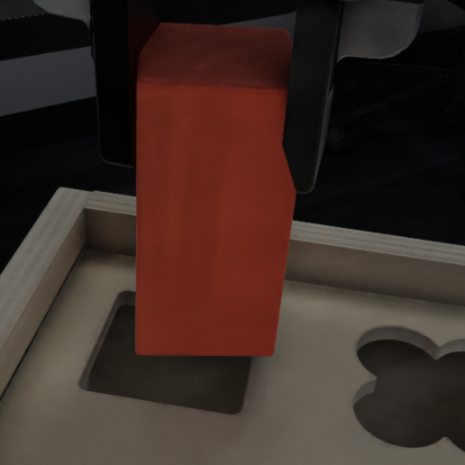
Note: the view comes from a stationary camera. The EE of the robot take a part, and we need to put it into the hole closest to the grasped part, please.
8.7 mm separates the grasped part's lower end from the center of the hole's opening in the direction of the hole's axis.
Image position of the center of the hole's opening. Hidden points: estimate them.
(175, 347)

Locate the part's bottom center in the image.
(202, 314)

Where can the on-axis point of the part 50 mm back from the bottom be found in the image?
(214, 103)

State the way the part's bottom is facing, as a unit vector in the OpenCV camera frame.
[-0.07, 0.81, 0.58]

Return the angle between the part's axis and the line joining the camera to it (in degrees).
51.2 degrees

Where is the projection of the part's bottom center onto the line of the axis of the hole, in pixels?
(176, 317)

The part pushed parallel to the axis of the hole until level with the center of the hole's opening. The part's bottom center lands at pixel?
(199, 344)

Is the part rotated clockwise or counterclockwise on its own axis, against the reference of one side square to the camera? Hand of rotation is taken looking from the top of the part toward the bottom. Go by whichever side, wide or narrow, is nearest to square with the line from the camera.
Counterclockwise

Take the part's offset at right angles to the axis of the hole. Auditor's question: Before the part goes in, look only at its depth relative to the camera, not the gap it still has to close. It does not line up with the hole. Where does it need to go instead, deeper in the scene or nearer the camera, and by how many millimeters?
Nearer the camera, 1.7 mm

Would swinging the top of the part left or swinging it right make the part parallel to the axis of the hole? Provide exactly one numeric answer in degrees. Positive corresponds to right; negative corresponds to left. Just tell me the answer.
0.9

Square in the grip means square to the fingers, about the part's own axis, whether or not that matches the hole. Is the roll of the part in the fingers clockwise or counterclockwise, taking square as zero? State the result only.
Counterclockwise

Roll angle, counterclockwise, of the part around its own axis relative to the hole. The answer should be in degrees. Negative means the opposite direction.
13.1

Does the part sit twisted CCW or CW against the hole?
It sits twisted 13.1° CCW.

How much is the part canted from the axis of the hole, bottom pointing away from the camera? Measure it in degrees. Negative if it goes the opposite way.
0.0
